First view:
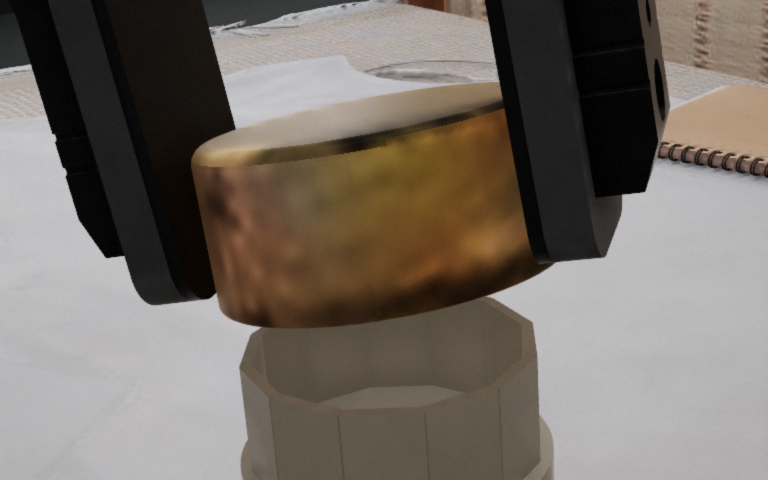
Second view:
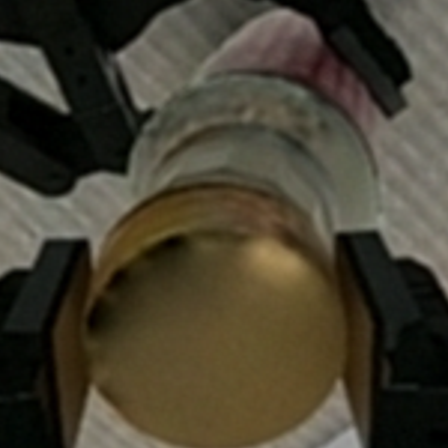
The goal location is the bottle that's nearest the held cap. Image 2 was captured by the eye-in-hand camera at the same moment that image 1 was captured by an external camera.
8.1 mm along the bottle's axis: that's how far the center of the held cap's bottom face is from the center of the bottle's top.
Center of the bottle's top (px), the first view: x=389, y=344
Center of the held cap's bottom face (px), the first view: x=393, y=272
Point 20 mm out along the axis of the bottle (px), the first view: x=376, y=180
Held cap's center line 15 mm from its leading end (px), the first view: x=369, y=146
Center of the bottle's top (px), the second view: x=223, y=263
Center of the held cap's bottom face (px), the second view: x=214, y=293
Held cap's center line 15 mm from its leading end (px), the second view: x=214, y=340
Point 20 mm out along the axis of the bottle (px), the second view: x=205, y=309
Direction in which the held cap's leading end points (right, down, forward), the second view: [-0.02, -0.26, 0.96]
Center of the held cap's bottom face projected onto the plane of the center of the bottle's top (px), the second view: x=221, y=275
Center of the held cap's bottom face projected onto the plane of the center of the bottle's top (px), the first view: x=397, y=336
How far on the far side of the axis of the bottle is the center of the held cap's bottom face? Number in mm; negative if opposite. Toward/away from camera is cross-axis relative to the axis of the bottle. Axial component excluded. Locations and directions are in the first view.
2.1
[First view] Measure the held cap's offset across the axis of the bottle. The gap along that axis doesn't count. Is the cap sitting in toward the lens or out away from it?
out
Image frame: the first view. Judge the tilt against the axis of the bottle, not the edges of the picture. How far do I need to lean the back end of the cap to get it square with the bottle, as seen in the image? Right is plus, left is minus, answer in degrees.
6°
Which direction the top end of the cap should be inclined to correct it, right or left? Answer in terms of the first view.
It should be inclined to the right.
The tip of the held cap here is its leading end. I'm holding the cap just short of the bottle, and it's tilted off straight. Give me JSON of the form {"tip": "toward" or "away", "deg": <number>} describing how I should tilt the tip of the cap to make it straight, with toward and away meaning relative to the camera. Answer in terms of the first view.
{"tip": "away", "deg": 8}
